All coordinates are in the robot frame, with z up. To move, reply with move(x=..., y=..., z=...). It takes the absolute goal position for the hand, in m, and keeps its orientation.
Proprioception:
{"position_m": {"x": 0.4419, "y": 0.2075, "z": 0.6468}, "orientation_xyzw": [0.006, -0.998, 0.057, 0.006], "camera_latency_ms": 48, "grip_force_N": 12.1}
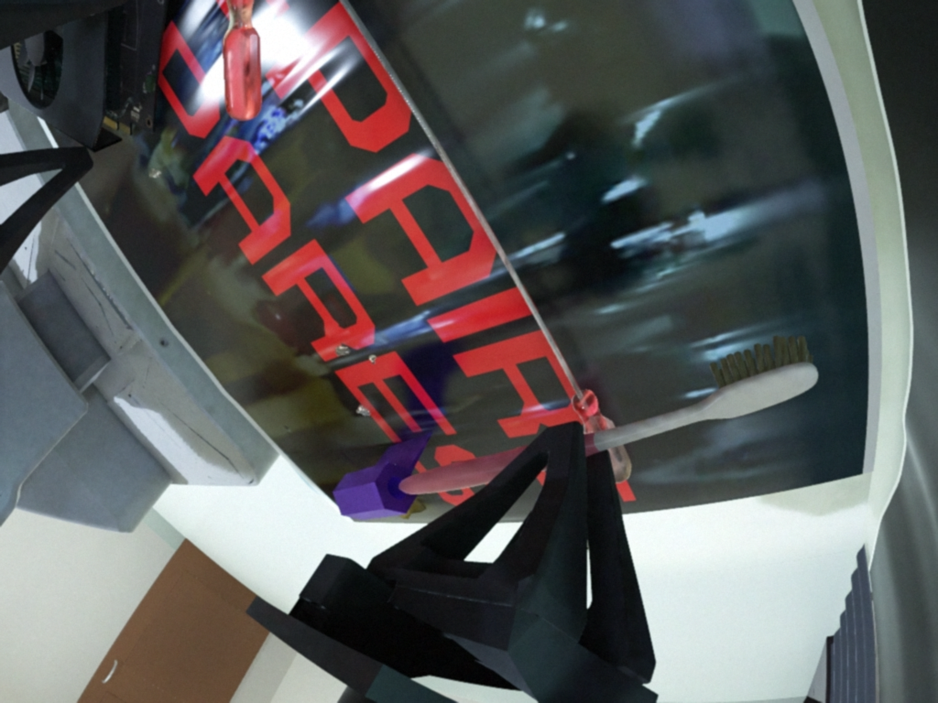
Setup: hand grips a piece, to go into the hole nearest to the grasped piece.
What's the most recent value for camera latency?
48 ms

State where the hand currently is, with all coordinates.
{"x": 0.4419, "y": 0.2075, "z": 0.6468}
